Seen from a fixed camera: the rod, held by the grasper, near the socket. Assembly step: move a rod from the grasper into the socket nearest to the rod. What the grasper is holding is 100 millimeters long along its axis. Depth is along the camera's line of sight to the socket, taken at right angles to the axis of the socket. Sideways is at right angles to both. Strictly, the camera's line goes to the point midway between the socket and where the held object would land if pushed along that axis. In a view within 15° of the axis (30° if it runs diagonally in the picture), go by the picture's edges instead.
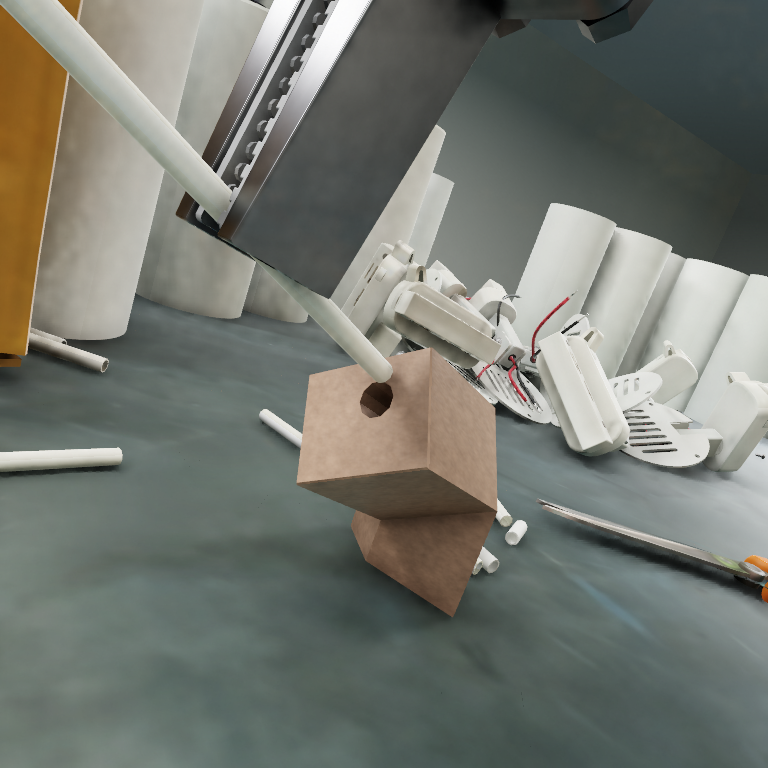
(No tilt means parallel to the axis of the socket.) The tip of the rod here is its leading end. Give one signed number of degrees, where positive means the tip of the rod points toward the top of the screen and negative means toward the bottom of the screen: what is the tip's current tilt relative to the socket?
-5.5
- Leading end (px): [383, 373]
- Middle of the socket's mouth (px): [376, 399]
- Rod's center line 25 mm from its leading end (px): [327, 315]
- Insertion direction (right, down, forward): [0.51, 0.39, 0.76]
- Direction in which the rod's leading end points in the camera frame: [0.45, 0.46, 0.76]
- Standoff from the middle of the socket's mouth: 2.6 mm
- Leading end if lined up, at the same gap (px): [370, 395]
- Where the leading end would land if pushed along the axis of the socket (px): [388, 377]
